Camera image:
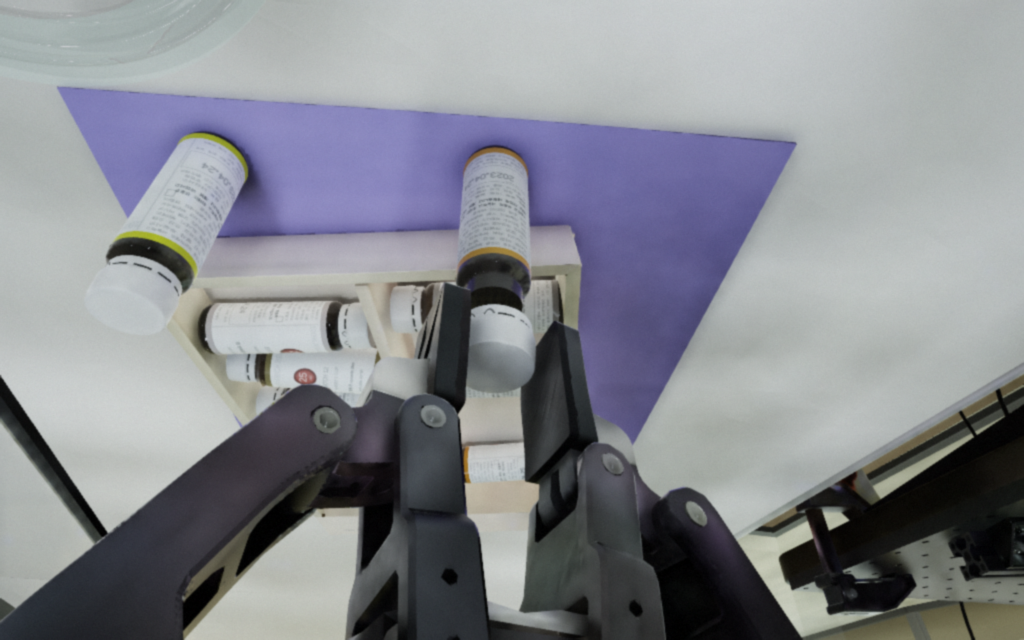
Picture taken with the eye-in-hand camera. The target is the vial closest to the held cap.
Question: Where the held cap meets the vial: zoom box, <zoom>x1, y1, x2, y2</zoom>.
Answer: <zoom>380, 200, 590, 410</zoom>
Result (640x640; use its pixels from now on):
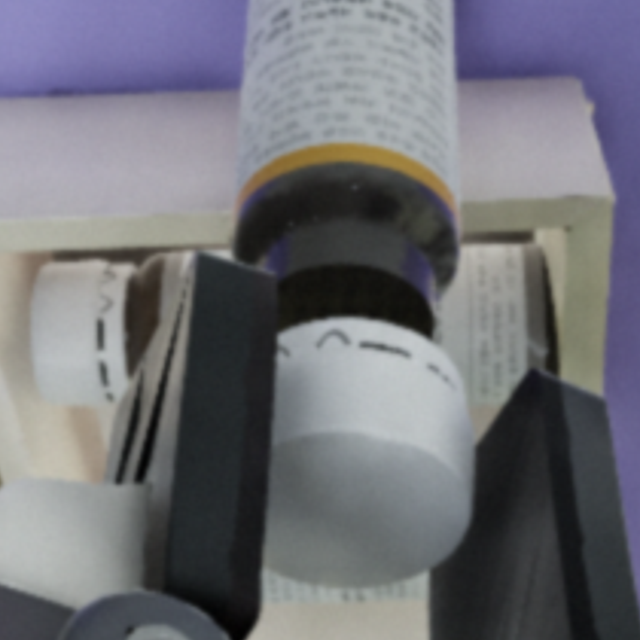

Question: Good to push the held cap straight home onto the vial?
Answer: No. Swing the held cap's back end 4.2° away from the camera, pivoting on its leading end. Move the held cap 0.7 mm left and 9.7 mm away from the camera. Then slide it straight on.
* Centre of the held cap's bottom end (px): (349, 399)
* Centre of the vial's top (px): (344, 325)
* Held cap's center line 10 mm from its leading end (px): (347, 484)
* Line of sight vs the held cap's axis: 46.8°
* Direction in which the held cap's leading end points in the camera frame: [0.00, -0.72, 0.70]

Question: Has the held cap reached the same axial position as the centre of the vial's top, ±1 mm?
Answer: No
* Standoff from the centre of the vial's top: 17.3 mm
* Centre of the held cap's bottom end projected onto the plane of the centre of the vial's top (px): (352, 259)
